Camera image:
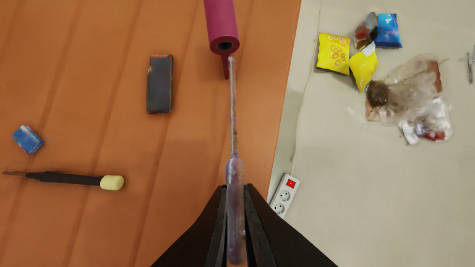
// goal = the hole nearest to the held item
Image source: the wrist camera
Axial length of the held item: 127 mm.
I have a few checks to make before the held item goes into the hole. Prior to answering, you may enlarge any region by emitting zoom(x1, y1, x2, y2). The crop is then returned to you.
zoom(160, 10, 260, 110)
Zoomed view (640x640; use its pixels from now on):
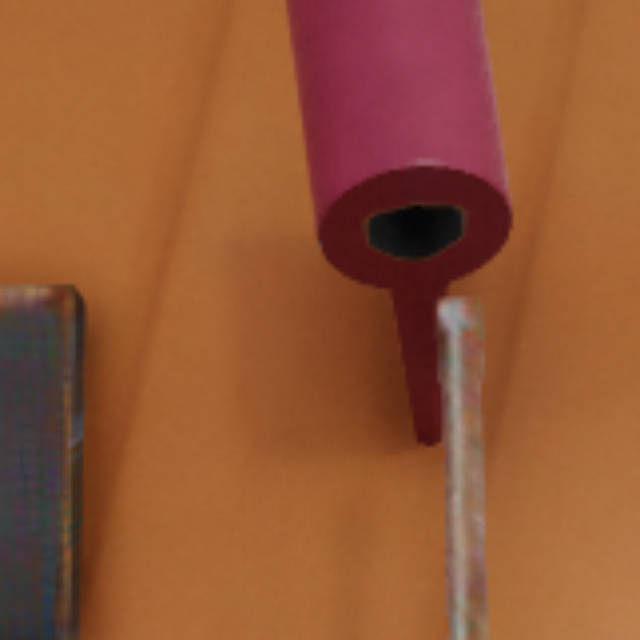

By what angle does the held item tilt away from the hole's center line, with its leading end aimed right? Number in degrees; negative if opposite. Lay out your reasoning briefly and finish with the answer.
Leading end at (459, 302)
30 mm back along its center line: (465, 544)
If it were straight, that would be at (496, 559)
The difference has a component of 28.2 px left
At about 9.31 px/mm, that's 28.2 / 9.31 = 3.0 mm
Its back end leans asin(3.0 / 30) = 6° that way, so its leading end points right
=> 6

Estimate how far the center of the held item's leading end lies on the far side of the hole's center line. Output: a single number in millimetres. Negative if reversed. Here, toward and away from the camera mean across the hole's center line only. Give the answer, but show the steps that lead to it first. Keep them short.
Leading end at (459, 302), hole at (416, 233)
Gap along the axis ≈ 6.8 mm
Pushed straight in, it lands at (451, 245)
Its miss has a component of 17.2 px away from the camera
Scale that way ≈ 5.56 px/mm
Offset = 17.2 / 5.56 = 3.1 mm
=> 3.1

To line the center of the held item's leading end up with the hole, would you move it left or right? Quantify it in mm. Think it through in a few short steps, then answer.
Leading end at (459, 302), hole at (416, 233)
Gap along the axis ≈ 6.8 mm
Pushed straight in, it lands at (451, 245)
Its miss has a component of 33.0 px right
Scale that way ≈ 8.99 px/mm
Offset = 33.0 / 8.99 = 3.7 mm
=> Left, 3.7 mm

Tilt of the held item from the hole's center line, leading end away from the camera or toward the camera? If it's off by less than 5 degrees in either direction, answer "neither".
Away

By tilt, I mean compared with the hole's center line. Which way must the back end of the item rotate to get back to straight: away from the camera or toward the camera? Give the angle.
Away from the camera, 9°
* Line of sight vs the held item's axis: 50 degrees
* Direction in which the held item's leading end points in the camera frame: [-0.03, -0.97, 0.24]
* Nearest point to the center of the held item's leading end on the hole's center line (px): (424, 291)
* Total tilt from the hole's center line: 11 degrees
